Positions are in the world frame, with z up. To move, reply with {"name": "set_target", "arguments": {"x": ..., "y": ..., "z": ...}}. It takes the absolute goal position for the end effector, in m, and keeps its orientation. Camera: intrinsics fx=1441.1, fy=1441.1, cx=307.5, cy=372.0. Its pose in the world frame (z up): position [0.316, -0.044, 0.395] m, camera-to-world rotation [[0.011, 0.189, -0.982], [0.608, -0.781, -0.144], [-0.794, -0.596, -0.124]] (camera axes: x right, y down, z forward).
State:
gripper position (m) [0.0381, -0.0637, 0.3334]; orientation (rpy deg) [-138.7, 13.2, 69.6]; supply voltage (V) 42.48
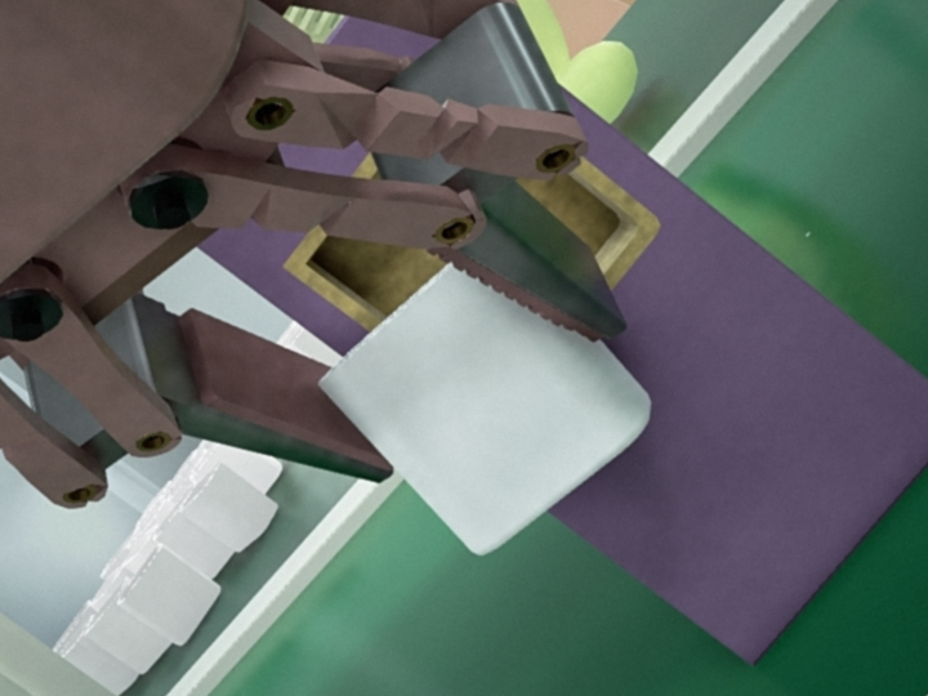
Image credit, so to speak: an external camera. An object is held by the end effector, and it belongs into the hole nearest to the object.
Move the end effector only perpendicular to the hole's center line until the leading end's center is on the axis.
{"name": "set_target", "arguments": {"x": 0.0381, "y": -0.0462, "z": 0.3512}}
